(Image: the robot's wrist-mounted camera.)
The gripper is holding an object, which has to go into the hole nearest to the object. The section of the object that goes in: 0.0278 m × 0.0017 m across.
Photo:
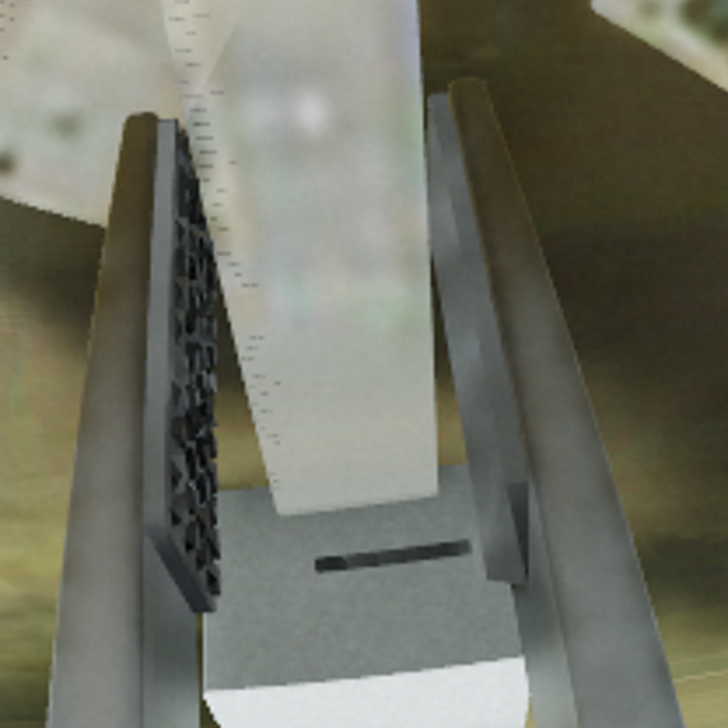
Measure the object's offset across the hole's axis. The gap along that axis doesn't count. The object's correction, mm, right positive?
5.1 mm
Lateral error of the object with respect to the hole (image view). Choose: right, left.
Left
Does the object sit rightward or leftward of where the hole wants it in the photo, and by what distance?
Leftward, 5.1 mm
